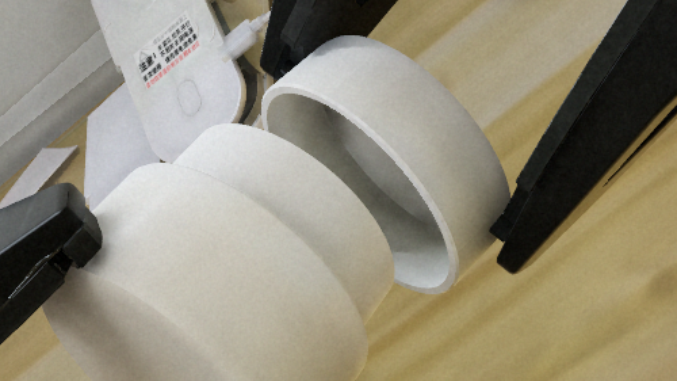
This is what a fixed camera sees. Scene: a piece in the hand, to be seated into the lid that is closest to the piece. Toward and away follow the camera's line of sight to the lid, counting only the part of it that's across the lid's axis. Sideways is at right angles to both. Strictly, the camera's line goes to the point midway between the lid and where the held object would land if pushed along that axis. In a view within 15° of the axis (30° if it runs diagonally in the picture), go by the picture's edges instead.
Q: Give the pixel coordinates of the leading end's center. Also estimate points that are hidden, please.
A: (291, 216)
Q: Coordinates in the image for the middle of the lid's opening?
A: (353, 192)
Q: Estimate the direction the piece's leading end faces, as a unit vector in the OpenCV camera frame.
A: [0.50, -0.57, 0.65]
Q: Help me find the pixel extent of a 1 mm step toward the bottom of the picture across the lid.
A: 8.0
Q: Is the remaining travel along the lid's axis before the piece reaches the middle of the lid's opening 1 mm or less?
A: No
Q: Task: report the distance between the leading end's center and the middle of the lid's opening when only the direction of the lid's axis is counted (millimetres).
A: 9 mm
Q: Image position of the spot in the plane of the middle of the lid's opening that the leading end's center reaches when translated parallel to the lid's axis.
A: (342, 169)
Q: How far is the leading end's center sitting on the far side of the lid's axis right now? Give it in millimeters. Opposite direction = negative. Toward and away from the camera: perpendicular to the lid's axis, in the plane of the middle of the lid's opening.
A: -3
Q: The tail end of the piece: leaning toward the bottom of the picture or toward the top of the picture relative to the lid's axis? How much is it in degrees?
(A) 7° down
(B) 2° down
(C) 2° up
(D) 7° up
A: A
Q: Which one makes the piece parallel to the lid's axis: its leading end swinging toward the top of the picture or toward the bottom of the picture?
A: Down
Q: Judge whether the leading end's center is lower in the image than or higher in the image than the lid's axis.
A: Higher
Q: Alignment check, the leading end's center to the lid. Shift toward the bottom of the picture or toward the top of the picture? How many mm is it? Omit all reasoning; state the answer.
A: Down, 3 mm
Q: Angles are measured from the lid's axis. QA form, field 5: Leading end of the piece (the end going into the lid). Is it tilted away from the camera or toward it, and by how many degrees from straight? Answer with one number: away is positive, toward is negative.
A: 8°
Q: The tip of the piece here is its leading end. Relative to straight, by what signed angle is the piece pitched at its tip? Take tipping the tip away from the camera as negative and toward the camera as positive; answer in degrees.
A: -8°
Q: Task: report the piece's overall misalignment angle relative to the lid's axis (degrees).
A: 11°
